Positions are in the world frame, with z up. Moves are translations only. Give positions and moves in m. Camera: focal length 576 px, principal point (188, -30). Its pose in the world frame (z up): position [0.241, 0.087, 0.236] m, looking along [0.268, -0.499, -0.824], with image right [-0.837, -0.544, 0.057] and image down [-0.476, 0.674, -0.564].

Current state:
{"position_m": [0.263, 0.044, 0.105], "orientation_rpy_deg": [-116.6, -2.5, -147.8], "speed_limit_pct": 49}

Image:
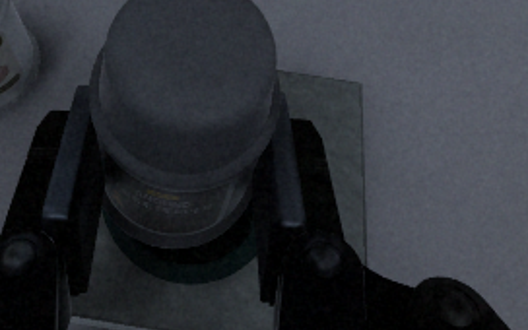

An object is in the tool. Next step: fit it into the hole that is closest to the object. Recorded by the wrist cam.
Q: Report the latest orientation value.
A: [-116.6, -2.5, -147.8]
